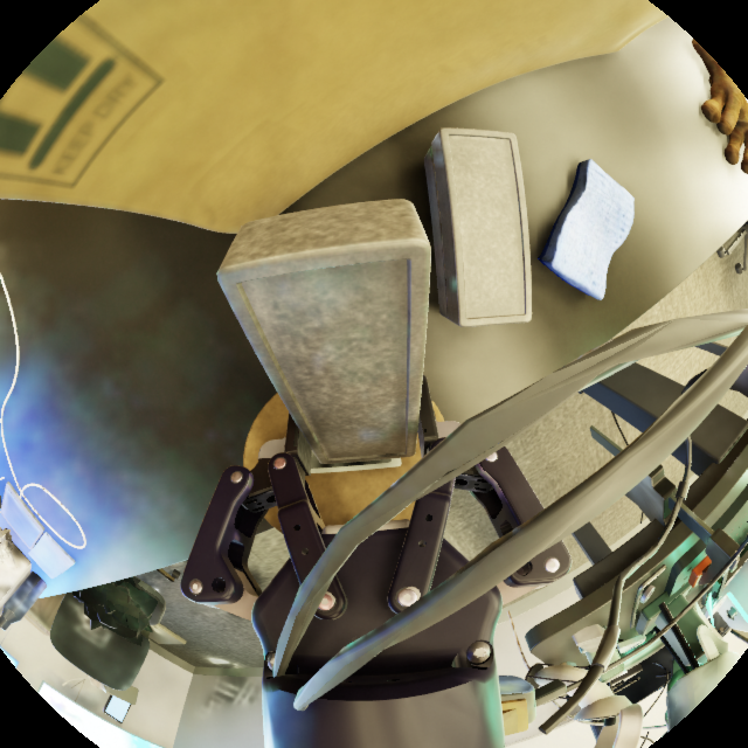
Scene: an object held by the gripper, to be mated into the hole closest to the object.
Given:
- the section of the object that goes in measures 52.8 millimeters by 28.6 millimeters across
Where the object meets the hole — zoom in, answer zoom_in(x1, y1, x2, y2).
zoom_in(190, 120, 600, 530)
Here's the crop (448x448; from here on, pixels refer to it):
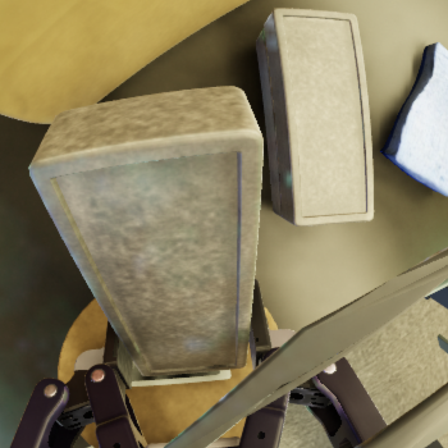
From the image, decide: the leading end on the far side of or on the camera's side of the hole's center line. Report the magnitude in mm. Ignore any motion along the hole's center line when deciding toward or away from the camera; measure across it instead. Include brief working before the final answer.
Leading end at (192, 349), hole at (166, 354)
Gap along the axis ≈ 5.2 mm
Pushed straight in, it lands at (193, 353)
Its miss has a component of 5.6 px towards the camera
Scale that way ≈ 1.63 px/mm
Offset = 5.6 / 1.63 = 3.4 mm
Answer: 3.4 mm to the camera's side
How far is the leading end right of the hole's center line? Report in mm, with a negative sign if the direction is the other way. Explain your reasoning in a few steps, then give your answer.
Leading end at (192, 349), hole at (166, 354)
Gap along the axis ≈ 5.2 mm
Pushed straight in, it lands at (193, 353)
Its miss has a component of 25.7 px right
Scale that way ≈ 1.88 px/mm
Offset = 25.7 / 1.88 = 13.7 mm
Answer: 13.7
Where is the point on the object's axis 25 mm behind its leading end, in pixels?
(186, 326)
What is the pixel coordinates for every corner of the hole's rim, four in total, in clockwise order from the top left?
(119, 334), (214, 326), (220, 374), (116, 382)
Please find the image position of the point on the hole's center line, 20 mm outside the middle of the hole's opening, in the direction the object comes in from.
(160, 334)
